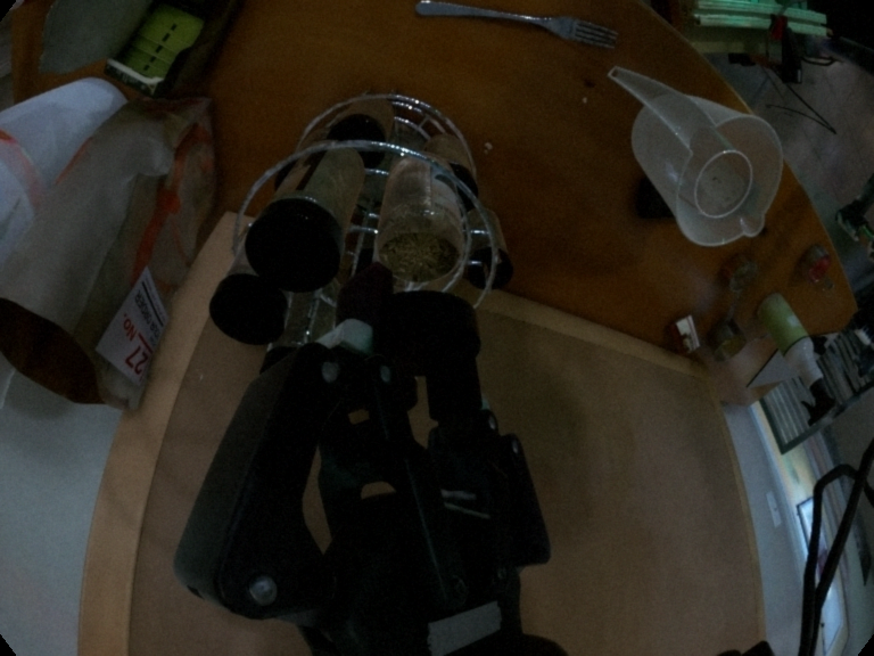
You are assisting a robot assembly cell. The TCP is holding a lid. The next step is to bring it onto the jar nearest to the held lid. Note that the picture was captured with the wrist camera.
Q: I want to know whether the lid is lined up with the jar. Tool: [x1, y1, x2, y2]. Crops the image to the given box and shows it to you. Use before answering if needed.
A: [320, 170, 540, 390]
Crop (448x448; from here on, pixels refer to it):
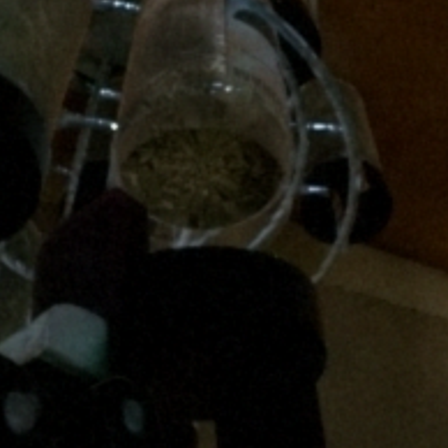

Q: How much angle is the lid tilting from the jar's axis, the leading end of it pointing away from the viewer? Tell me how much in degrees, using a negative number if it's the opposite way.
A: -12

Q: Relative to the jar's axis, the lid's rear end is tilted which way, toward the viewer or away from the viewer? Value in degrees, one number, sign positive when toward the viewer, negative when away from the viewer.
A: -12

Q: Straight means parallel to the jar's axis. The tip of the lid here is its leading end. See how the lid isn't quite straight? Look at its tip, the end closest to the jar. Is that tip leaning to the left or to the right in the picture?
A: Left

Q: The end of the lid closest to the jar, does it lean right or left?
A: It leans left.

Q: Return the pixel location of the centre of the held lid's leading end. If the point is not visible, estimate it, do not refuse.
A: [200, 315]

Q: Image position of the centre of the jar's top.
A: [202, 169]

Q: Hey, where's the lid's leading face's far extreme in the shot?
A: [198, 369]

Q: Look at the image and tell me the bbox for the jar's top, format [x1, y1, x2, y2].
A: [121, 101, 282, 229]

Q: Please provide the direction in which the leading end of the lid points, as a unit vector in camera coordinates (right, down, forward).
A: [-0.07, -0.87, 0.49]

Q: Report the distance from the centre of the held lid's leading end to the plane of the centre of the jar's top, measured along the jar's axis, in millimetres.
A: 44.8 mm

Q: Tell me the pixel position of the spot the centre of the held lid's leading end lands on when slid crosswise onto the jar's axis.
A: [199, 315]

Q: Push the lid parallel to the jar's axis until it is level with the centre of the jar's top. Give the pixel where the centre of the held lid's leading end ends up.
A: [203, 169]
